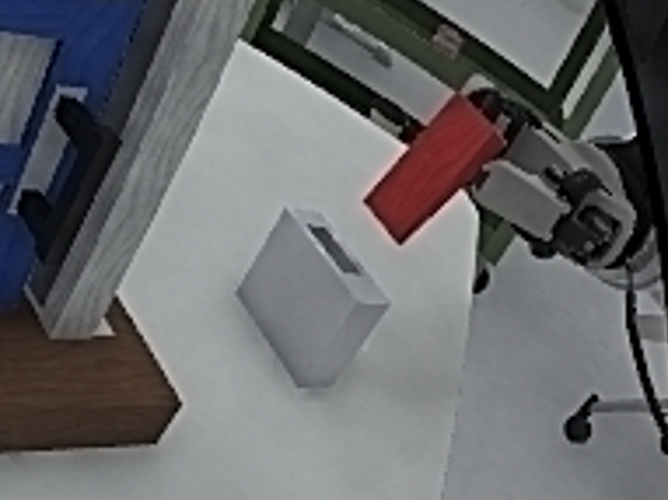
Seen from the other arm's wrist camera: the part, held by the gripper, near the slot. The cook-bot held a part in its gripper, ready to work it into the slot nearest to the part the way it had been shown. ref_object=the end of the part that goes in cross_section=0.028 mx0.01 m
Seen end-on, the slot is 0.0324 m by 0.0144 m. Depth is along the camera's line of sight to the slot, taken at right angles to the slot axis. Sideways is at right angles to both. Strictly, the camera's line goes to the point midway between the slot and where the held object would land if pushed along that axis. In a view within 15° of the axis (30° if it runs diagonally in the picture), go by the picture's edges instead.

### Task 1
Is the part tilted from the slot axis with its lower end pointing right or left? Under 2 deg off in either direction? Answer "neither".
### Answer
Left

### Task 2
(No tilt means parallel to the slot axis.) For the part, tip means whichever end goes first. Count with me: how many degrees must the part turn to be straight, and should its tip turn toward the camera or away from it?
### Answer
17 degrees, away from the camera.

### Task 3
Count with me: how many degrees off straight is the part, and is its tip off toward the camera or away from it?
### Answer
17 degrees, toward the camera.

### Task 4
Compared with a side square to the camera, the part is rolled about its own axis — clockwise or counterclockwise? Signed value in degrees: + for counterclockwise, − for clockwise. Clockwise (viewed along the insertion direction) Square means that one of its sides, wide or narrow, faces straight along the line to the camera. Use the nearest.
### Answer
-32

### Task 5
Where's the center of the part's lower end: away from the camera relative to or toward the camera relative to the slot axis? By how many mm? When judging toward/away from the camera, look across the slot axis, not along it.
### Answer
Unclear from this view: somewhere between 15.0 mm toward and 3.0 mm away. I'd look again from closer, or from another side.

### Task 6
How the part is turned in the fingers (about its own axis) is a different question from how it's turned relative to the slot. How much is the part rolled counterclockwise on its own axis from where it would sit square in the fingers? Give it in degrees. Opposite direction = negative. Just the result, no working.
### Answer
0

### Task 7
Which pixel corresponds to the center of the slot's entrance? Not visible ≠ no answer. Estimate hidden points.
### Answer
[333, 249]

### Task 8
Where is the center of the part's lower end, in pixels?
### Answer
[380, 223]

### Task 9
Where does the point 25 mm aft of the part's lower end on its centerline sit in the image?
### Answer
[418, 184]

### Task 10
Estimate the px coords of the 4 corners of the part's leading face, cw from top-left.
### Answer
[361, 199], [366, 204], [400, 247], [396, 243]

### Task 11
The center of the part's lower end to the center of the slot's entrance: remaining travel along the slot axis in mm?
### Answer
28.9 mm

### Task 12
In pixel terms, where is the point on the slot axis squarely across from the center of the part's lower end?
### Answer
[363, 200]

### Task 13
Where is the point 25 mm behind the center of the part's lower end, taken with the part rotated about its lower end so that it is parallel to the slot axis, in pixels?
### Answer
[408, 178]

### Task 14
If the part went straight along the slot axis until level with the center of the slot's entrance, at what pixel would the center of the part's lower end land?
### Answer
[349, 272]
